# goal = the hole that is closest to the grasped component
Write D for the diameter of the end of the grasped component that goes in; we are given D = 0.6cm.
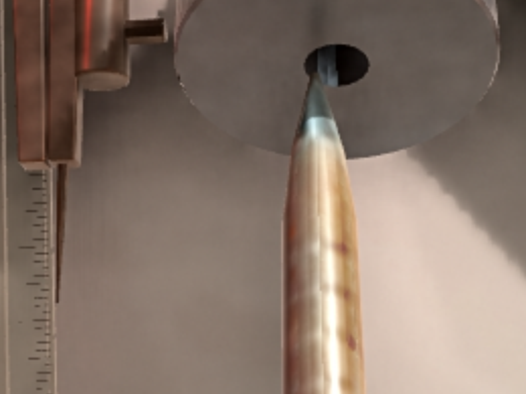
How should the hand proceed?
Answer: Tilt the grasped component's tail end 8.1 deg away from the camera, pivoting on its leading end. Move the grasped component 2.4 mm right and 0.7 mm away from the camera. Then push it straight in.
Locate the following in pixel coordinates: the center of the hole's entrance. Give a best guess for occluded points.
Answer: (336, 65)
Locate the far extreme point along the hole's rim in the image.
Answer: (336, 86)
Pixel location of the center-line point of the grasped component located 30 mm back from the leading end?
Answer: (320, 288)
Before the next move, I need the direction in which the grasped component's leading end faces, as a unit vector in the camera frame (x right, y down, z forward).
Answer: [-0.01, -0.75, 0.66]
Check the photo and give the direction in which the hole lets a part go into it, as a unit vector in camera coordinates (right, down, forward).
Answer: [0.00, -0.83, 0.55]
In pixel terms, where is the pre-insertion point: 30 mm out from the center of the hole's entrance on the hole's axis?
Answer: (341, 300)
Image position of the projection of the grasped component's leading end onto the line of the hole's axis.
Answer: (336, 79)
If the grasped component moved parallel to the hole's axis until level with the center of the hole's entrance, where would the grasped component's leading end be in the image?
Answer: (315, 61)
